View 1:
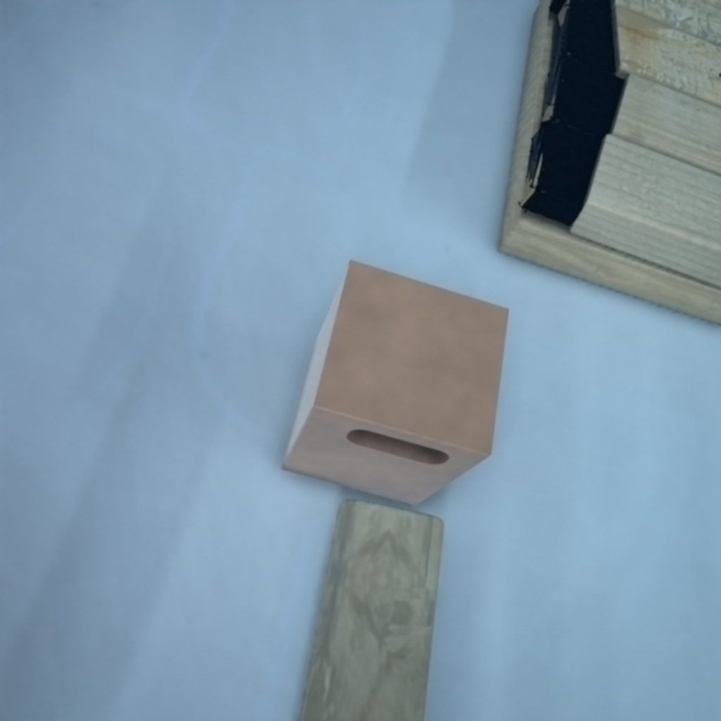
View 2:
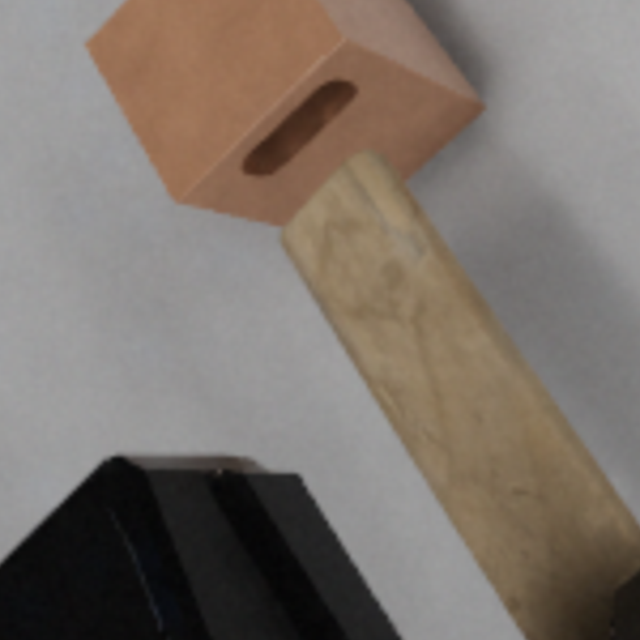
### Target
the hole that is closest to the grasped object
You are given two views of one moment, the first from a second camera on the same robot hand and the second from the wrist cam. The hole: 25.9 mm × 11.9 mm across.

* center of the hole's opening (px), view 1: (397, 447)
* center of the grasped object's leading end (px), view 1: (391, 512)
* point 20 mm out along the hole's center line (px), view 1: (382, 526)
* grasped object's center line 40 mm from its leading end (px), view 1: (363, 703)
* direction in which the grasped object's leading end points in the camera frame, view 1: [0.17, -0.85, 0.50]
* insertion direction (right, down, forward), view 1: [0.20, -0.88, 0.44]
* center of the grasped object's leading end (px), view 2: (330, 196)
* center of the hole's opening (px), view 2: (299, 129)
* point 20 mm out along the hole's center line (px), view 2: (353, 211)
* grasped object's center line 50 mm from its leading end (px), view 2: (479, 428)
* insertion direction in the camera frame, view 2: [-0.54, -0.75, 0.38]
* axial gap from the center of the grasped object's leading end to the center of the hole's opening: 18 mm
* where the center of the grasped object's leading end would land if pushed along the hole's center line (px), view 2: (282, 122)
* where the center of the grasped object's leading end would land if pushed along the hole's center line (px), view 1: (404, 441)

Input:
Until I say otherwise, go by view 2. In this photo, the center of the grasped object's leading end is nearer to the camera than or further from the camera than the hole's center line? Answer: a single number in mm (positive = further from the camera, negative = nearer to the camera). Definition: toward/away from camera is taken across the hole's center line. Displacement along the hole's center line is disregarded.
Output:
-5

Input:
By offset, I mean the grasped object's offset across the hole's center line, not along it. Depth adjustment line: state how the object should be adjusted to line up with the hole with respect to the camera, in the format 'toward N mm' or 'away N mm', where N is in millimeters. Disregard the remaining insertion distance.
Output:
away 5 mm

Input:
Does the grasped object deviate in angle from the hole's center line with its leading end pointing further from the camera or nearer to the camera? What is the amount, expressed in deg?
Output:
further, 4.6°

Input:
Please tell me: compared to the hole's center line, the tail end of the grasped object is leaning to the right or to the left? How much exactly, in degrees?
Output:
left, 0.8°

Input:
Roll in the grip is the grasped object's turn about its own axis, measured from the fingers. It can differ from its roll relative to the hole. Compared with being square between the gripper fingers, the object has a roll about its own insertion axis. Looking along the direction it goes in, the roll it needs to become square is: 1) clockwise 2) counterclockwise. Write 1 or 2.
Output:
1

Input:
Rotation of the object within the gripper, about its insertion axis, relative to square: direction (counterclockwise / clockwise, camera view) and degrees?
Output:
counterclockwise, 5.5°

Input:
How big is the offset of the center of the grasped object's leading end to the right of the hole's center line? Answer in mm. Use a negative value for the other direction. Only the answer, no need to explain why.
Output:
-2

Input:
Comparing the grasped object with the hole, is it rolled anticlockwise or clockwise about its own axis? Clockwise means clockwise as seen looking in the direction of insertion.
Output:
anticlockwise

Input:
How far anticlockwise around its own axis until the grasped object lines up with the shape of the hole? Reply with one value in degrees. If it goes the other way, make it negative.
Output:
-6.3

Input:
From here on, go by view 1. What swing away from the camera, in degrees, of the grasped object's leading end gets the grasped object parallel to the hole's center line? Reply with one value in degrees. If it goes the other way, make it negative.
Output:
-4.3

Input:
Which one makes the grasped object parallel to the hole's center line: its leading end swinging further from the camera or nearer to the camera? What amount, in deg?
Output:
nearer, 4.3°

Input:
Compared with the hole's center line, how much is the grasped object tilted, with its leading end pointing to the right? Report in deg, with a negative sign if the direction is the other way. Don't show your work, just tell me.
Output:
-1.9

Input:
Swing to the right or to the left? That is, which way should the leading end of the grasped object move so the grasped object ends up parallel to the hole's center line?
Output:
right

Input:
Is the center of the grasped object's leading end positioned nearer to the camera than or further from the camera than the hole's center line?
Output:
nearer

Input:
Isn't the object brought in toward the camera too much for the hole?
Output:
Yes
